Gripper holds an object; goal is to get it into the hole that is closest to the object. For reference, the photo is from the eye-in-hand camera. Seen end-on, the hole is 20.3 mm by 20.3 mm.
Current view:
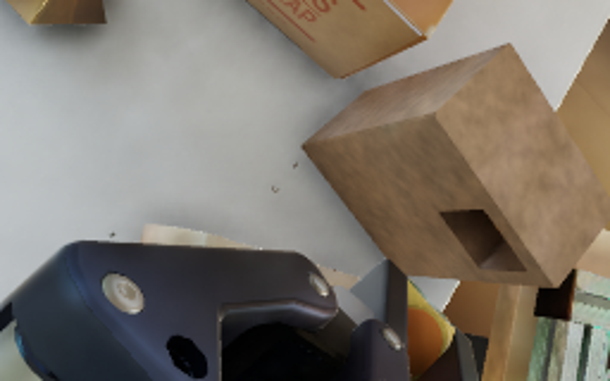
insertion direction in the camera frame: [0.61, -0.60, 0.52]
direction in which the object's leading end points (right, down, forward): [0.72, -0.68, 0.14]
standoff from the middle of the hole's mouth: 19.1 mm
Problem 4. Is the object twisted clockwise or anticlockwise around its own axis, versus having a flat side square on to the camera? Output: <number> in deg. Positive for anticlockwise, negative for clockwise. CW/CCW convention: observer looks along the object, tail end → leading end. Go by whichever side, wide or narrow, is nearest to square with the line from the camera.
-21
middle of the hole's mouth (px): x=481, y=241
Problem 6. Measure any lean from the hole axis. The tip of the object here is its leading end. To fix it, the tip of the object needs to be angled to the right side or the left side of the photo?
It needs to be angled to the left side.
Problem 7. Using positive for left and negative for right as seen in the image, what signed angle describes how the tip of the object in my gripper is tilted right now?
-4°
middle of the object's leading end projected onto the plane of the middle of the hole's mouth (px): x=476, y=248
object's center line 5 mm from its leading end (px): x=414, y=315
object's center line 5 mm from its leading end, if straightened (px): x=416, y=316
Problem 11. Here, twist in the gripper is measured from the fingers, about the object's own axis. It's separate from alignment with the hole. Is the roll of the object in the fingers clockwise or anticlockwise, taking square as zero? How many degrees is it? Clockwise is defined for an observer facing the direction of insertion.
1° clockwise
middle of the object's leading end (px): x=429, y=301
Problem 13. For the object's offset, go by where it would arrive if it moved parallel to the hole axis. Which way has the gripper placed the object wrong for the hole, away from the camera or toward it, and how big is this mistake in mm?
Away from the camera, 5.3 mm.
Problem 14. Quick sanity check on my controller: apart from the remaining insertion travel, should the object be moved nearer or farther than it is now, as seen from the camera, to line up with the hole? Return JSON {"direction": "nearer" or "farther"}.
{"direction": "nearer"}
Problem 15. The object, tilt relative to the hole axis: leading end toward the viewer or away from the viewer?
toward
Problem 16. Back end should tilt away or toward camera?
toward
